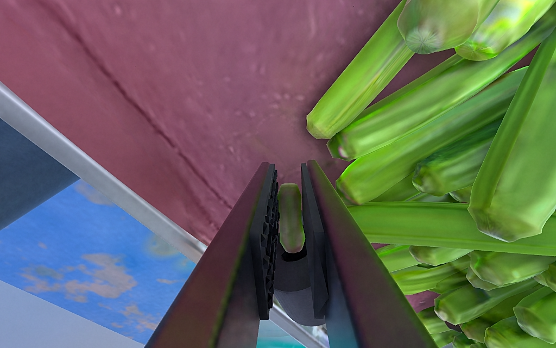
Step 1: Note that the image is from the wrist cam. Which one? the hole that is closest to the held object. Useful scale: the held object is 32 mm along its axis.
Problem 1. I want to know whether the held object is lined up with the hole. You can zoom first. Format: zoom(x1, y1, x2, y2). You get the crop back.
zoom(230, 160, 370, 300)
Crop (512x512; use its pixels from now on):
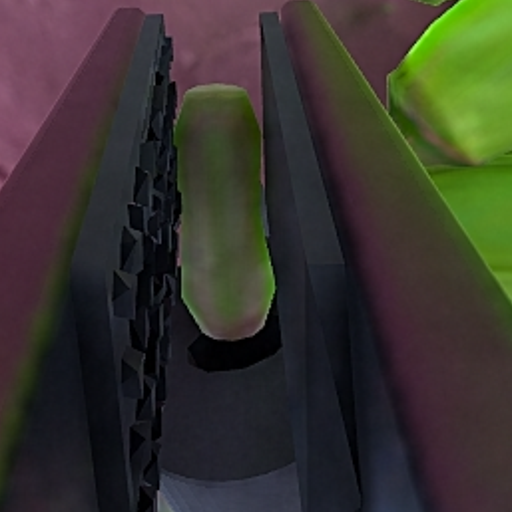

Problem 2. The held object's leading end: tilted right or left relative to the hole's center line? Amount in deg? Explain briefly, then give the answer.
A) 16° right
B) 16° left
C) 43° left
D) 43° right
Leading end at (232, 324)
30 mm back along its center line: (205, 106)
If it were straight, that would be at (144, 146)
The difference has a component of 74.1 px right
At about 9.04 px/mm, that's 74.1 / 9.04 = 8.2 mm
Its rear end leans asin(8.2 / 30) = 16° that way, so its leading end points left
So: B

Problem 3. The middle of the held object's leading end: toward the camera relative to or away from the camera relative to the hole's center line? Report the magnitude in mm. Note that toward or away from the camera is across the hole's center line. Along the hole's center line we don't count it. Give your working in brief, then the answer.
Leading end at (232, 324), hole at (238, 341)
Gap along the axis ≈ 2.9 mm
Pushed straight in, it lands at (239, 339)
Its miss has a component of 1.7 px away from the camera
Scale that way ≈ 6.28 px/mm
Offset = 1.7 / 6.28 = 0.3 mm
So: away, 0.3 mm

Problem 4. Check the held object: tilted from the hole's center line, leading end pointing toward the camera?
yes
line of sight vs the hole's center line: 41°
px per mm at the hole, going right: 7.9
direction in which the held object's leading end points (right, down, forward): [0.13, 0.94, 0.31]
